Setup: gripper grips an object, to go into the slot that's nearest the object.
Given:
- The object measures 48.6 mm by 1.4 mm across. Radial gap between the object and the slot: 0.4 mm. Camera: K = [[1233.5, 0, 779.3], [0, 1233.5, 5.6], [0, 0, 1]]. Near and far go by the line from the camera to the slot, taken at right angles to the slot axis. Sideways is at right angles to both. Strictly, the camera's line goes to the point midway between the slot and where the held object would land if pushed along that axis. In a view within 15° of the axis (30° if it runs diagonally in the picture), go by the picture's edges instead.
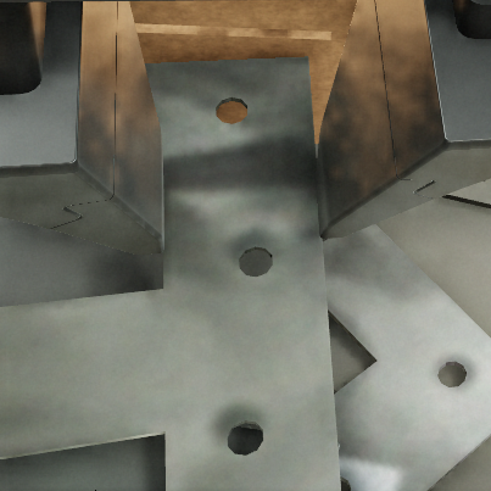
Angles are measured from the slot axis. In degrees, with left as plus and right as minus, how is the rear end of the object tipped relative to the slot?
-6°

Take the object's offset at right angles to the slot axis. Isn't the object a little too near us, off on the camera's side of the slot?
No

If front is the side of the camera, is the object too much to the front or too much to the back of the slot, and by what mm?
Too much to the back, 2 mm.

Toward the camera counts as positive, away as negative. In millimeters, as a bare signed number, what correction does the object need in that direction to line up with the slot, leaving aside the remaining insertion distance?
2

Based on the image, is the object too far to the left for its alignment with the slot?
Yes

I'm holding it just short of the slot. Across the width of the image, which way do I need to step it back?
To the right.

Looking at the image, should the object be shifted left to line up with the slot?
No

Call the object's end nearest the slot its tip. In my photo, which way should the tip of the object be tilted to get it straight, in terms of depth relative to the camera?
Away from the camera
